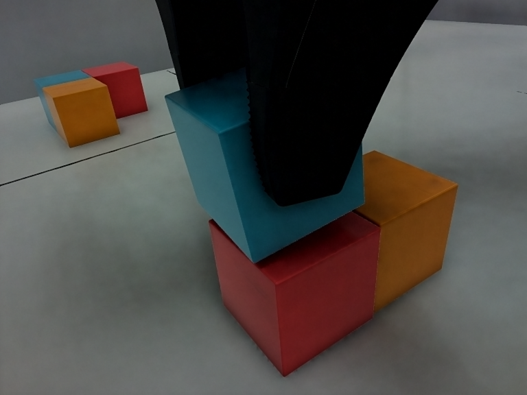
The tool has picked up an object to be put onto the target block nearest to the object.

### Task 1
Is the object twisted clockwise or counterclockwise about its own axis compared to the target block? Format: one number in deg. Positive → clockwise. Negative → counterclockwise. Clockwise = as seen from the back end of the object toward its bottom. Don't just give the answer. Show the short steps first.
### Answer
Across its bottom, its midline runs from (222, 230) to (324, 179)
Matched to the target block, that would run from (224, 232) to (322, 178)
So it's rolled about 4° clockwise
Final answer: 4
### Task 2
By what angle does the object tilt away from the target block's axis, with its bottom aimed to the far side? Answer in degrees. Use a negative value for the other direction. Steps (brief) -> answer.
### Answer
If it were straight, the object would be seen about 58° from end-on
It's seen about 55° from end-on
Its back end leans 58 - 55 = 3° to the near side, so its bottom points to the far side
Final answer: 3
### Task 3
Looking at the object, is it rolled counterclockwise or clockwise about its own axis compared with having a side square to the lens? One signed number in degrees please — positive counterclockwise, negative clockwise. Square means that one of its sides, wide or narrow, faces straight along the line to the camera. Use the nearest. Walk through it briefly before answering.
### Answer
Across its bottom, its midline runs from (222, 230) to (324, 179)
Square to the camera, that would run from (216, 215) to (336, 191)
So it's rolled about 26° counterclockwise
Final answer: 26
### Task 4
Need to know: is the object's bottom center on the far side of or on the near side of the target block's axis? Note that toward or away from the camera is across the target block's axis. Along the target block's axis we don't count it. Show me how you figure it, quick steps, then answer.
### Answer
Bottom at (276, 203), target block at (290, 223)
Gap along the axis ≈ 4.9 mm
Pushed straight on, it lands at (277, 216)
Its miss has a component of 8.4 px to the far side
Scale that way ≈ 1.71 px/mm
Offset = 8.4 / 1.71 = 4.9 mm
Final answer: far side
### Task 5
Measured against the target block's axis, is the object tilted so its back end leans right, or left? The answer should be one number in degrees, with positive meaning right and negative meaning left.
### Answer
-6
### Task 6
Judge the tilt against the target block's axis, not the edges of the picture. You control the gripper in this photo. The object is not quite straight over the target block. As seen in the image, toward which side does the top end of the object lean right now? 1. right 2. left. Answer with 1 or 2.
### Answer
2
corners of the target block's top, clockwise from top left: (206, 220), (300, 181), (382, 227), (276, 285)
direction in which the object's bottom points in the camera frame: [0.18, 0.82, 0.55]
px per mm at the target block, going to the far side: 1.8
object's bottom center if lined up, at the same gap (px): (290, 210)
